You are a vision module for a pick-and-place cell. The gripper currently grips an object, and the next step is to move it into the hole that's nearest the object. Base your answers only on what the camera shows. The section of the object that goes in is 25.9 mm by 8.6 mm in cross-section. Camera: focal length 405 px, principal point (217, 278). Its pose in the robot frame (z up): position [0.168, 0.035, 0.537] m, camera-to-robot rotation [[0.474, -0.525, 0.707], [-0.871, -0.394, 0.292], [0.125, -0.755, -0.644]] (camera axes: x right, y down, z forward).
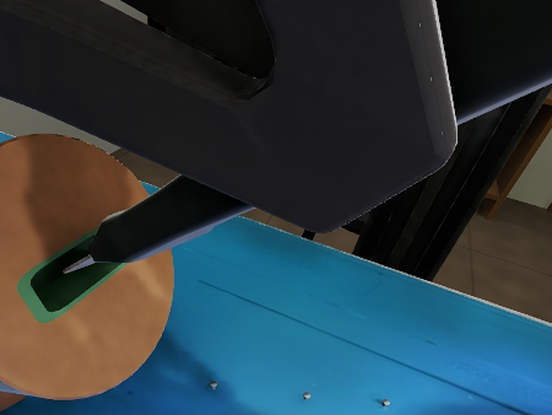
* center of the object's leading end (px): (98, 260)
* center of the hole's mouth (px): (86, 265)
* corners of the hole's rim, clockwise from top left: (25, 278), (115, 220), (133, 254), (51, 317)
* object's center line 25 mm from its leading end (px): (171, 220)
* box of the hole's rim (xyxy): [25, 220, 133, 317]
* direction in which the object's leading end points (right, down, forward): [-0.70, 0.24, 0.67]
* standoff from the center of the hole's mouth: 5.1 mm
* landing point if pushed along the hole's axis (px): (84, 262)
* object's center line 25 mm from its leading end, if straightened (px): (185, 243)
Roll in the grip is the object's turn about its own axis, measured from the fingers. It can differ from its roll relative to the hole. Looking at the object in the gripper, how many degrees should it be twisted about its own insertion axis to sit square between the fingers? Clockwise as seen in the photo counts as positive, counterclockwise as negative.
-19.8°
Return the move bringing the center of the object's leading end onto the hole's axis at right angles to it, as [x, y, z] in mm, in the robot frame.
[0.0, -0.3, -0.5]
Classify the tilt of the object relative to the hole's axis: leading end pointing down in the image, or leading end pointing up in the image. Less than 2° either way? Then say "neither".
down
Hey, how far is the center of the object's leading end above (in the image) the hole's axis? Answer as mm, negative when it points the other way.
+0.5
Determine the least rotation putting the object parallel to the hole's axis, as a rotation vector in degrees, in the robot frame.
[11, 0, 1]
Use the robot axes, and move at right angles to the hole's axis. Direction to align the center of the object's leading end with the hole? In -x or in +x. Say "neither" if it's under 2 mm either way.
neither
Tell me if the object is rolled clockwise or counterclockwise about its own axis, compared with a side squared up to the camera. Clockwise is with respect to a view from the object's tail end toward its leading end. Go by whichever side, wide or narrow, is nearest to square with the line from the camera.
clockwise
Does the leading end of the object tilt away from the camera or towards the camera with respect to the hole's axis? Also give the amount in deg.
away, 4.7°
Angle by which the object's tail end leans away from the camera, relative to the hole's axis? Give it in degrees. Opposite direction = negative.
-4.7
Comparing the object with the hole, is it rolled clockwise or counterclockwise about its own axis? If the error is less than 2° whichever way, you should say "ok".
clockwise
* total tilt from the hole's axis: 11.0°
